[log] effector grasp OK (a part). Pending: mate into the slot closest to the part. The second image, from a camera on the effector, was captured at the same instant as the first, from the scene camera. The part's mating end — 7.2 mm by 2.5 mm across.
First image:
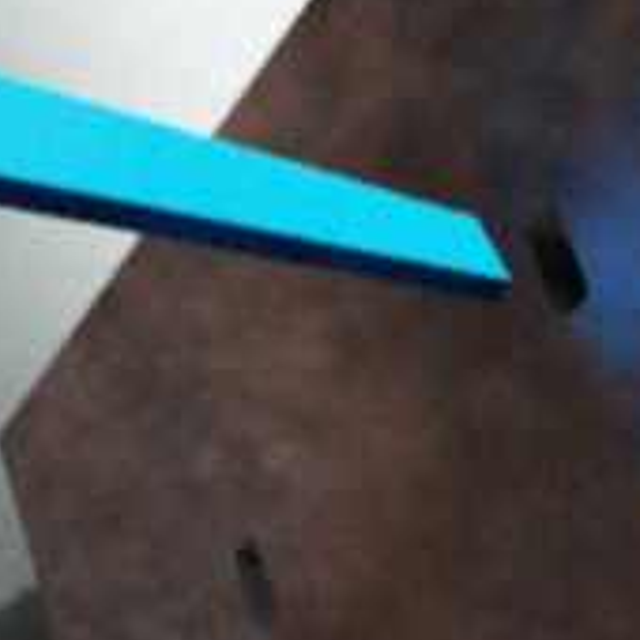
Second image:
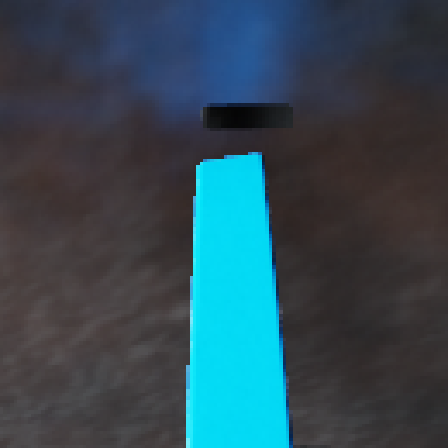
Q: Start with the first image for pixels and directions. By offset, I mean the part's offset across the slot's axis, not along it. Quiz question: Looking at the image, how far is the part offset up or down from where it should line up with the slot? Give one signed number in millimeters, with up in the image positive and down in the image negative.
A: -1.0 mm
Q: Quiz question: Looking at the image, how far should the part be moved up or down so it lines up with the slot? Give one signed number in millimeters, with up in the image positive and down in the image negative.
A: +1.0 mm
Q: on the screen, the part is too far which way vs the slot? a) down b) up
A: a
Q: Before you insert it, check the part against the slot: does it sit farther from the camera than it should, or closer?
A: Farther
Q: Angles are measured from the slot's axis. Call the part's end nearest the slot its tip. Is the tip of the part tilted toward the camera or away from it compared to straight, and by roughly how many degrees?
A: Away from the camera, 2°
